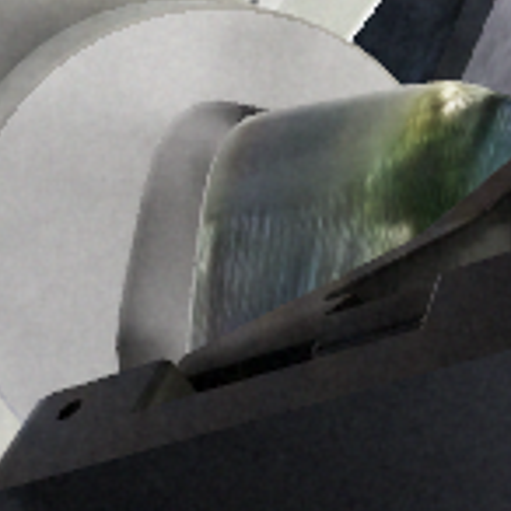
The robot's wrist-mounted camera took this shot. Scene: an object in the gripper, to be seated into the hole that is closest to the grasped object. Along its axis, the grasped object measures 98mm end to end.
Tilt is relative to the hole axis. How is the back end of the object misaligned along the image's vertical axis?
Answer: Tilted up
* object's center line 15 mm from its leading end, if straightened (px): (295,299)
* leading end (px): (273,281)
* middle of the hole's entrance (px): (230,263)
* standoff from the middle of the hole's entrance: 14.9 mm
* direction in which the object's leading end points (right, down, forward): [-0.68, -0.02, 0.73]
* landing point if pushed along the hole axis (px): (253,265)
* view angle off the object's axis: 33°

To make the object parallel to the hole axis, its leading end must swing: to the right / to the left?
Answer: right
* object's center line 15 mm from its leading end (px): (317,282)
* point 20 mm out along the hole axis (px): (256,285)
